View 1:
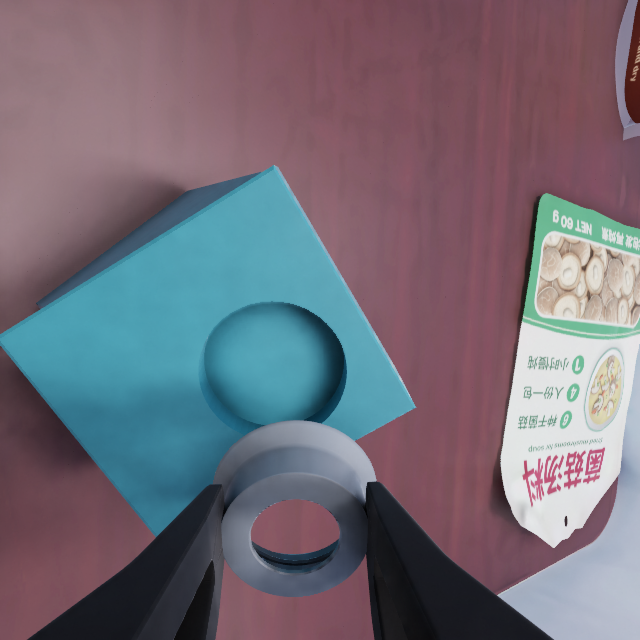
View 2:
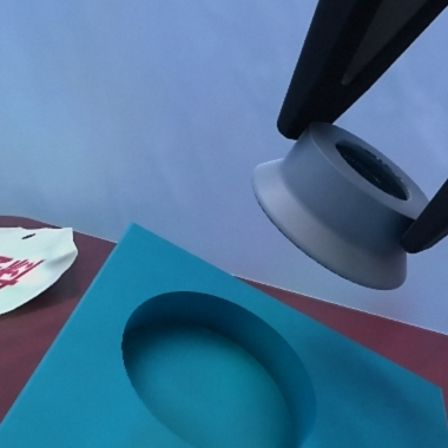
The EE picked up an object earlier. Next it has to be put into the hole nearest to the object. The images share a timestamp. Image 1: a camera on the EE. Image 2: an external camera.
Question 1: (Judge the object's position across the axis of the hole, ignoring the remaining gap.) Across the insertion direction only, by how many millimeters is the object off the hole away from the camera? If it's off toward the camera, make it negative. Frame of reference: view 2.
+19.7 mm

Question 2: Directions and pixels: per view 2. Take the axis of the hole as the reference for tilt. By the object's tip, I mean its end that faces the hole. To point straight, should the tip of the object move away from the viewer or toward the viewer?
away
